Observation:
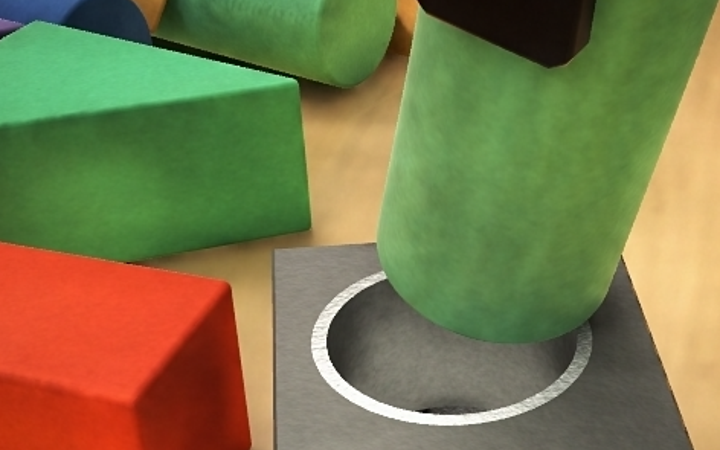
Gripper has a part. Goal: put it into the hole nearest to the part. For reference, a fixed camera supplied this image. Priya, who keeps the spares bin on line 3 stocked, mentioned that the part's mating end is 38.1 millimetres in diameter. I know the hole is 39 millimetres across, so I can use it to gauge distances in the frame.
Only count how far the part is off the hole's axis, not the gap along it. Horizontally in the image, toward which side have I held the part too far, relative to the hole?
The right.

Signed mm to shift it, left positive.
7 mm

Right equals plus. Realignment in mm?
-7 mm

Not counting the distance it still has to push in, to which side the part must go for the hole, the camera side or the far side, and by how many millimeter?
To the camera side, 12 mm.

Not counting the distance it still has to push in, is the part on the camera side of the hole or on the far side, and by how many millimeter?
On the far side, 12 mm.

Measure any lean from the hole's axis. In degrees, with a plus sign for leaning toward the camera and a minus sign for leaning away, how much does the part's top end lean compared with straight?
+14°

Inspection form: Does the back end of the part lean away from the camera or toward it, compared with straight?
The back end leans 14° toward the camera.

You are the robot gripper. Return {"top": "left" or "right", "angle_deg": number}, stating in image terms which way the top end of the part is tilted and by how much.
{"top": "right", "angle_deg": 11}
